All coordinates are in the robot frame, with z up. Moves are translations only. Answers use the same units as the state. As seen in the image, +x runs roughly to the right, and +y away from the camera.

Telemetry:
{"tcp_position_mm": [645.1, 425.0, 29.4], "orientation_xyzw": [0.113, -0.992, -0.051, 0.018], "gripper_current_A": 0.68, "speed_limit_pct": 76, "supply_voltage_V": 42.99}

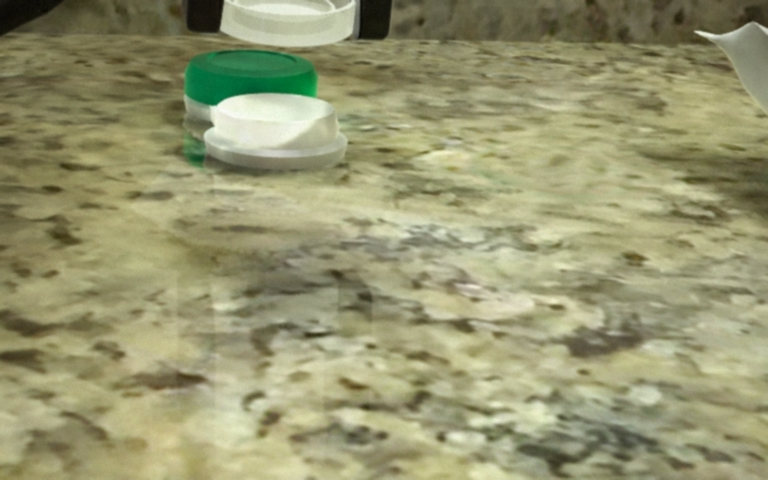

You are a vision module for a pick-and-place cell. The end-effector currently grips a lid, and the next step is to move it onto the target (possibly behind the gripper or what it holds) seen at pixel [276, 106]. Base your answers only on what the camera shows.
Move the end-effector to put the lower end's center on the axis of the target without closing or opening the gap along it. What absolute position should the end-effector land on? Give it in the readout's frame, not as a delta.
[644.3, 426.5, 29.4]
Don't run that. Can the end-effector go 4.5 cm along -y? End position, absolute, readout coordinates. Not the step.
[645.1, 380.0, 29.4]
